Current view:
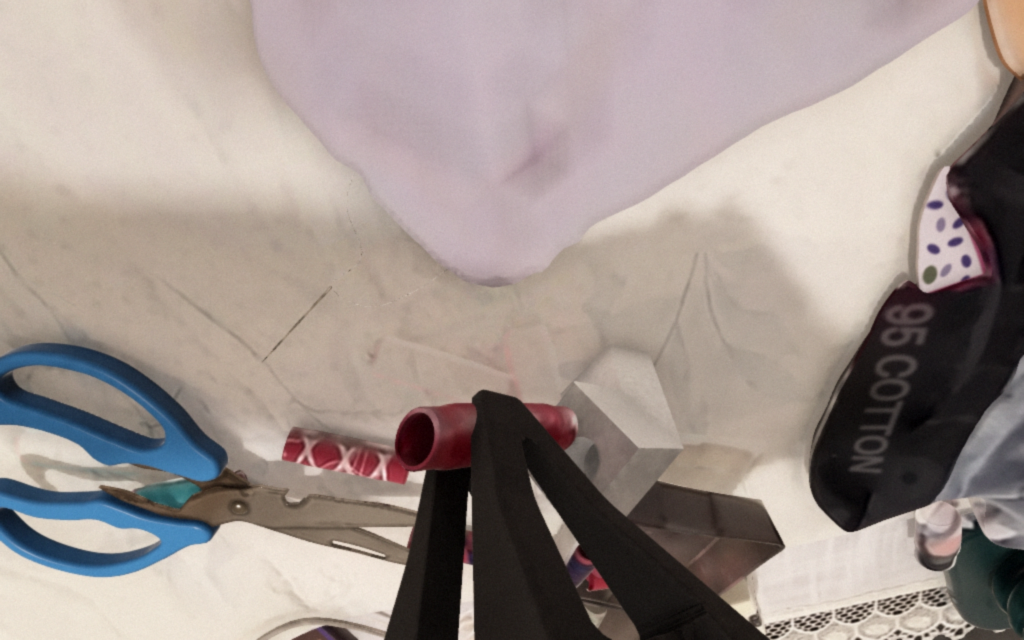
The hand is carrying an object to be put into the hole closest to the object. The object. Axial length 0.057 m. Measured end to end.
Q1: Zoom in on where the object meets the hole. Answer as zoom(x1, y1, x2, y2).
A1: zoom(360, 300, 650, 590)
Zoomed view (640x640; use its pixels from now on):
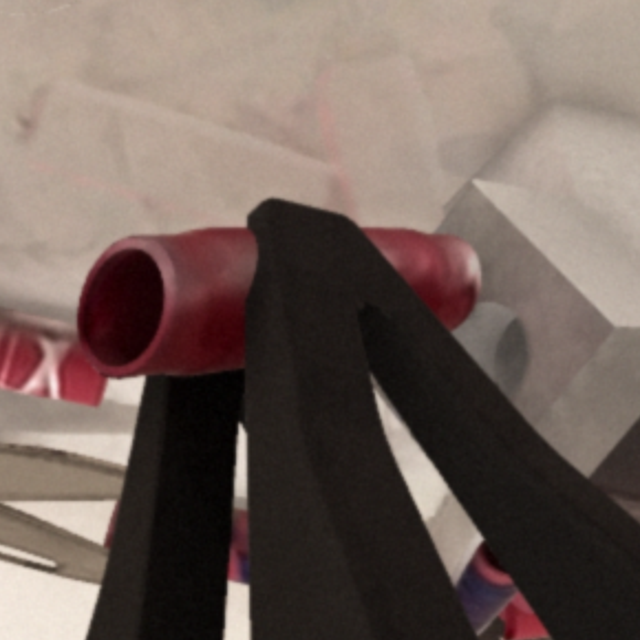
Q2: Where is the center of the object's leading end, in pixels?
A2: x=438, y=285
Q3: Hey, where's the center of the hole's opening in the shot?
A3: x=479, y=359
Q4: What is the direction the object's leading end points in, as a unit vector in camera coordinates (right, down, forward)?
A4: [0.61, 0.12, 0.78]
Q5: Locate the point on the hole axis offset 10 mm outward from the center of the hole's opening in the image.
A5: x=440, y=360
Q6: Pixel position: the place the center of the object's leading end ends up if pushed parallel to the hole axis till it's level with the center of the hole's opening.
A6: x=485, y=287
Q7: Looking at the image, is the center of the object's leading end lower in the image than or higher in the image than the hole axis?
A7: higher
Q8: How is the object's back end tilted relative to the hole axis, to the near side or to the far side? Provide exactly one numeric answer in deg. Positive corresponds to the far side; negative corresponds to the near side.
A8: -1
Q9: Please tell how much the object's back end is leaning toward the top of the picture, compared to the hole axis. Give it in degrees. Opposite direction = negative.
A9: -4
